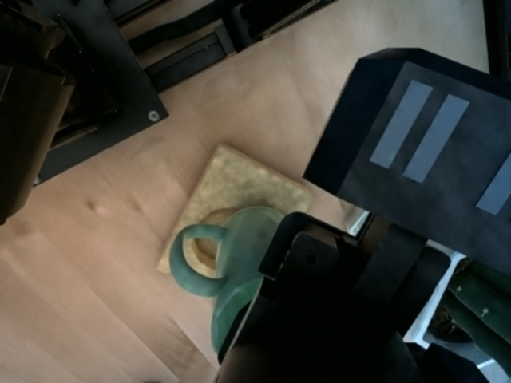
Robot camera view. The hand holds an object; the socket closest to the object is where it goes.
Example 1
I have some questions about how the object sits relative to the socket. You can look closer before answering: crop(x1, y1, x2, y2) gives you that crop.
crop(130, 90, 350, 310)
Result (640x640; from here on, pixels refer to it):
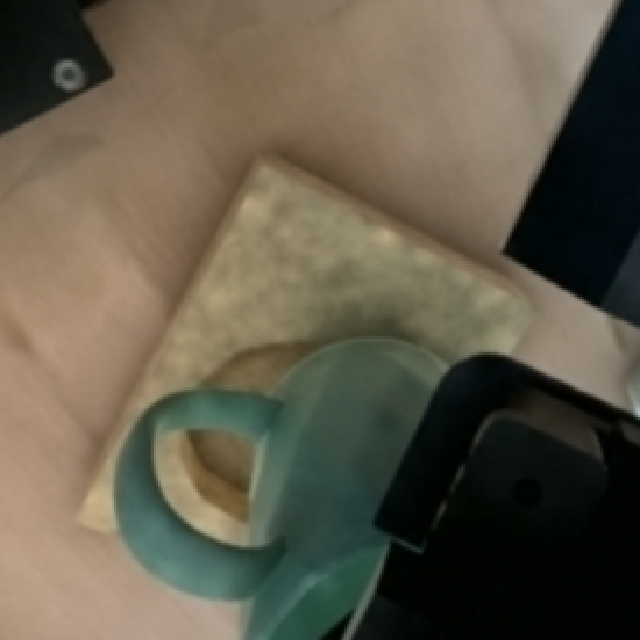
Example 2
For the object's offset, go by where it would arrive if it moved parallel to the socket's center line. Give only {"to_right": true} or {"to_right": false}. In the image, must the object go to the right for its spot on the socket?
{"to_right": false}
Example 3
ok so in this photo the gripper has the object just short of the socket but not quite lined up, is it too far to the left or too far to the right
too far to the right
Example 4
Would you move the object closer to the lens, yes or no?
No
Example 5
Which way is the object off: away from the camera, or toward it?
toward
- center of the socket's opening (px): x=289, y=438
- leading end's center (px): x=364, y=432
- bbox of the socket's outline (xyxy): [178, 340, 395, 528]
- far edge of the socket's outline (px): x=308, y=526
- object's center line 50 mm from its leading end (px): x=395, y=531
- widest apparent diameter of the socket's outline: 220 px
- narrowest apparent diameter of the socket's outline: 186 px
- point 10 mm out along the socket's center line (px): x=291, y=454
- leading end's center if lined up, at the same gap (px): x=291, y=454
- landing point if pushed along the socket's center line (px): x=360, y=417
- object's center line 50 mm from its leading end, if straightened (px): x=392, y=529
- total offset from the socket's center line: 24.6 mm
